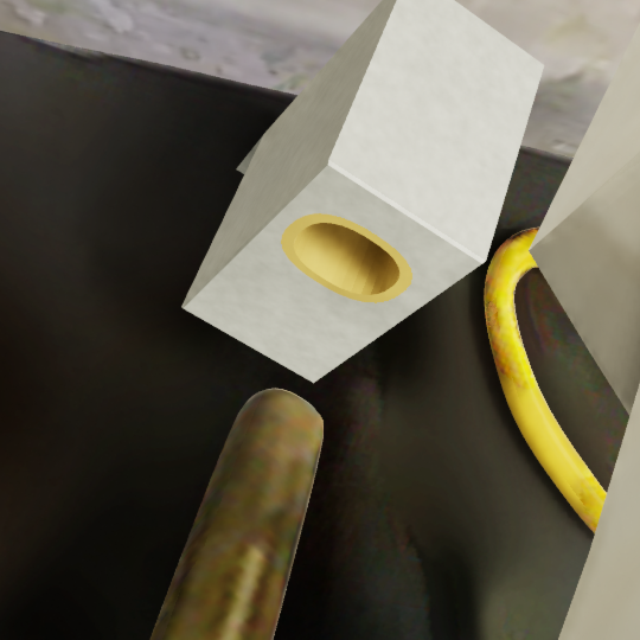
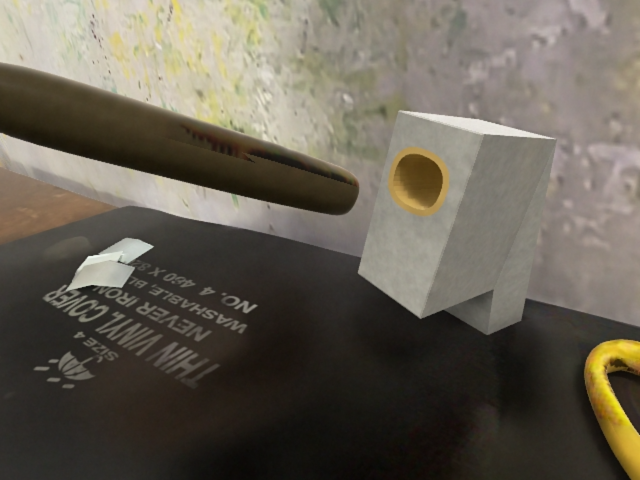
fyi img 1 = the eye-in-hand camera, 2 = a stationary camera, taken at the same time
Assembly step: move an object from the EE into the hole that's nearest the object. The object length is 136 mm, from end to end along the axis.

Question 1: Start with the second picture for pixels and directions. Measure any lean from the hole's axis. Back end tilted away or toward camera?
toward
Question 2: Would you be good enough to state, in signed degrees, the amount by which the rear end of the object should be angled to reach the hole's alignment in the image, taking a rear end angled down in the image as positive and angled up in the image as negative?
+14°
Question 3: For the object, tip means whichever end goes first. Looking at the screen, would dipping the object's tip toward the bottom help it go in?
No
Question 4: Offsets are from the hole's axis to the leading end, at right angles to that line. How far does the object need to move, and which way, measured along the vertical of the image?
1.8 mm toward the top
